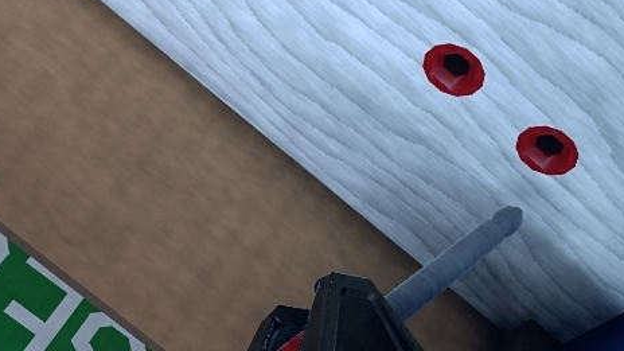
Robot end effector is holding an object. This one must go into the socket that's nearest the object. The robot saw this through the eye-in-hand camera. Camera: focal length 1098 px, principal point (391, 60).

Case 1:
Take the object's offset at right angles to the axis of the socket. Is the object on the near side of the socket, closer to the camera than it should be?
Yes
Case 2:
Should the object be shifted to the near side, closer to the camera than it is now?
No
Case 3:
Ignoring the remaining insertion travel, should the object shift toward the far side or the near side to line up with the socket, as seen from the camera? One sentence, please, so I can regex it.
It should shift toward the far side.
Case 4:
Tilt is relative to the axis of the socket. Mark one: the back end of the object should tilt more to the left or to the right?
right
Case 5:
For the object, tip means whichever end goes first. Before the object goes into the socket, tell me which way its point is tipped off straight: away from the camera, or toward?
Away
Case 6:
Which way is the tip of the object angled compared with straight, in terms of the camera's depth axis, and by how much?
Away from the camera, 12°
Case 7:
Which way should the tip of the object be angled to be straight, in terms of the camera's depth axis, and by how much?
Toward the camera, 12°
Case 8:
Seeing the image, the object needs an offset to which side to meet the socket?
The right
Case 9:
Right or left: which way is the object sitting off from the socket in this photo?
left
